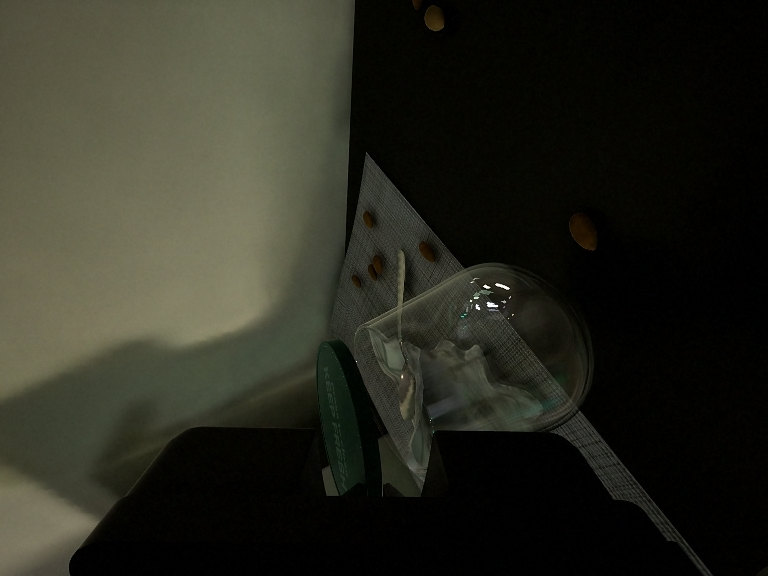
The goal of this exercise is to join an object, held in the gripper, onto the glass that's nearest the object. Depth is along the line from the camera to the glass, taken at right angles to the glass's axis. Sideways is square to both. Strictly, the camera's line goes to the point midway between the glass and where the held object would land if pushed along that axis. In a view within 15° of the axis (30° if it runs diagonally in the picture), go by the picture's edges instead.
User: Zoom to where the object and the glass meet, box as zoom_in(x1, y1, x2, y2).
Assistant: zoom_in(120, 226, 470, 576)
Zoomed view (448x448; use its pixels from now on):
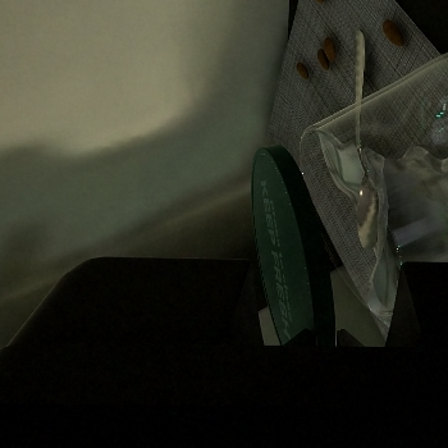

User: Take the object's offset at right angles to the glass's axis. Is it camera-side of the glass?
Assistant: No.

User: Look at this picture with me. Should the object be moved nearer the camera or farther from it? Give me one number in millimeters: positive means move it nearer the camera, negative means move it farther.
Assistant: +31.4 mm

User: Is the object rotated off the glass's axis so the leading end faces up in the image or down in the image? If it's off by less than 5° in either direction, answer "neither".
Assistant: Down

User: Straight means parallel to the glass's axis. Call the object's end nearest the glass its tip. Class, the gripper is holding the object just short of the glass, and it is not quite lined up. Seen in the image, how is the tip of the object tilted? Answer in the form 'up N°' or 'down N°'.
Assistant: down 11°
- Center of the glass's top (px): (342,219)
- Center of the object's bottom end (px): (292,252)
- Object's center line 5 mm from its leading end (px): (280,255)
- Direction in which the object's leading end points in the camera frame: [0.92, -0.11, 0.39]
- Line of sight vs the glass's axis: 70°
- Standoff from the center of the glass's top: 13.6 mm
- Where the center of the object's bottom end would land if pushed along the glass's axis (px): (322,237)
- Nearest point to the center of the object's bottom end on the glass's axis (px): (309,236)
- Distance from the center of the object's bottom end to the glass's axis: 31.5 mm
